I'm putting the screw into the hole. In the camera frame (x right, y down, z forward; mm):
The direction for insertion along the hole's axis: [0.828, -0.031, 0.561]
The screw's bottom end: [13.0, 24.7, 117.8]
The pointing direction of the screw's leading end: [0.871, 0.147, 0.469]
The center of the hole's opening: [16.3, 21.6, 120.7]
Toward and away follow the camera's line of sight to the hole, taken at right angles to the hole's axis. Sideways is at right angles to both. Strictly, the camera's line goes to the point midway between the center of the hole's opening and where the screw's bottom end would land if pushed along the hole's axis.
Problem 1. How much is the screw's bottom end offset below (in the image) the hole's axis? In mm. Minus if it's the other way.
3.0

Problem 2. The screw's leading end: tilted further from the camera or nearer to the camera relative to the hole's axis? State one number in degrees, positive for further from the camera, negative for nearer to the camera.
-3

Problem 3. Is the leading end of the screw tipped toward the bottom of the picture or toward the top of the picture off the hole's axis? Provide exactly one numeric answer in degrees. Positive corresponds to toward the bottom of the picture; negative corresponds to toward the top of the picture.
11
